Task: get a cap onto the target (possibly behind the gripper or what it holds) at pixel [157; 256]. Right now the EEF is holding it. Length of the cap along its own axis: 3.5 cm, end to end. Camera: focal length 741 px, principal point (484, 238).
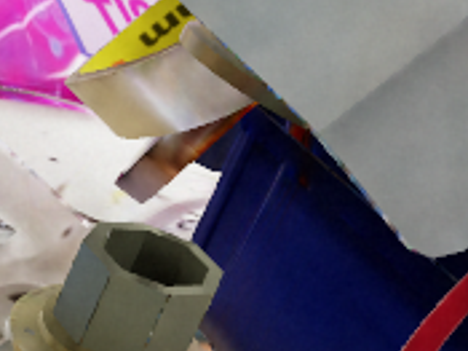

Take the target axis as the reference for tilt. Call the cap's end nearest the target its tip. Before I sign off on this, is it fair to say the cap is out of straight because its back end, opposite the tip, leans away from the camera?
Yes

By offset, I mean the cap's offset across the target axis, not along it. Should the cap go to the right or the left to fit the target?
It should go to the left.

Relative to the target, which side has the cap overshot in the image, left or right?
Right

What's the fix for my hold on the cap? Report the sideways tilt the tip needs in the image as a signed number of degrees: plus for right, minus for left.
4°

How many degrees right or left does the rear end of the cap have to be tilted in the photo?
4° left.

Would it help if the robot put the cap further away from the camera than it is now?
No
